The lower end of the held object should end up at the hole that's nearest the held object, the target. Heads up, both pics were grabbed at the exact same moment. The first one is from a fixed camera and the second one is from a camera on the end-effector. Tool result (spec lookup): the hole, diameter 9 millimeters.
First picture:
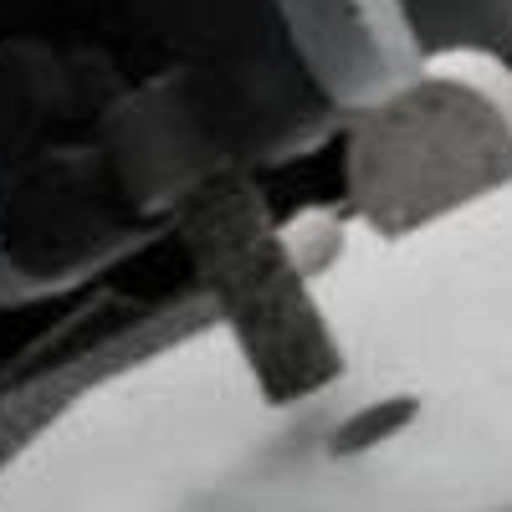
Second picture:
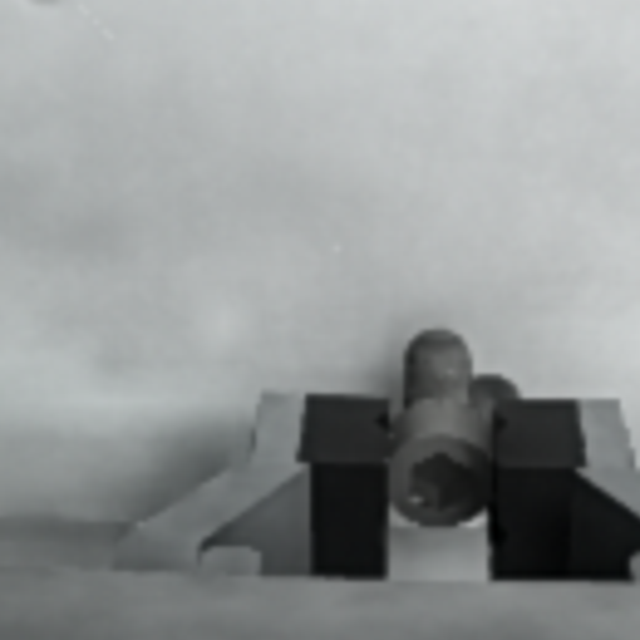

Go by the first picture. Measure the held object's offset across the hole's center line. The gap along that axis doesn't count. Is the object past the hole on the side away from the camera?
Yes
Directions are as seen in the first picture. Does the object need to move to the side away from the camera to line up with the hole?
No
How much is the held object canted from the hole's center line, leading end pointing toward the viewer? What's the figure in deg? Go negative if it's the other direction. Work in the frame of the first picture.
9
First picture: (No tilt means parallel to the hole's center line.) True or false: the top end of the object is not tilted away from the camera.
False
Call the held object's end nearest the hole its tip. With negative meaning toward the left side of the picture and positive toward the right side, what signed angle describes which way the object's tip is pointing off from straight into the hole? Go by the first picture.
-2°
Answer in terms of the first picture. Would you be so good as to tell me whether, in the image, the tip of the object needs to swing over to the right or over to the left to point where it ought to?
It needs to swing 2° over to the right.
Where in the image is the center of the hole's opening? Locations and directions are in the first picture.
(366, 426)
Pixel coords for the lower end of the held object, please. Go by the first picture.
(308, 388)
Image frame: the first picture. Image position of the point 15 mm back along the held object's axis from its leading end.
(232, 236)
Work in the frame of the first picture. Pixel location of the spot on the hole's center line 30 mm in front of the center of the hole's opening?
(175, 75)
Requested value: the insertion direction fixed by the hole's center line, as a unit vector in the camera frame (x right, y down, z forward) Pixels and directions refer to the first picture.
[0.49, 0.83, 0.27]
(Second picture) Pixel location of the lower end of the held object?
(438, 357)
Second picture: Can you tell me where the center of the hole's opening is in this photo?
(486, 402)
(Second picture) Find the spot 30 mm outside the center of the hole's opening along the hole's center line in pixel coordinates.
(499, 568)
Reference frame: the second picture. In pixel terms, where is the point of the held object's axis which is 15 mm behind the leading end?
(439, 420)
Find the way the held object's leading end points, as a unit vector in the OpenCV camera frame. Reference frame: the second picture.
[-0.10, -0.42, 0.90]
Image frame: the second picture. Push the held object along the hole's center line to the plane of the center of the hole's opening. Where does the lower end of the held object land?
(437, 345)
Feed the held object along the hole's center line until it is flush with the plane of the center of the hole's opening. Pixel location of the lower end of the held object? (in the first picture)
(321, 410)
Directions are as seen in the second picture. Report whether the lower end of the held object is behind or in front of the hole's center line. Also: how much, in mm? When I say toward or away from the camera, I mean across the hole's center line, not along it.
9.8 mm in front
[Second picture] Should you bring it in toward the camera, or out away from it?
Out away from it
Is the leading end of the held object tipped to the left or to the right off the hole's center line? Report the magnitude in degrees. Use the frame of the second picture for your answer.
1° right
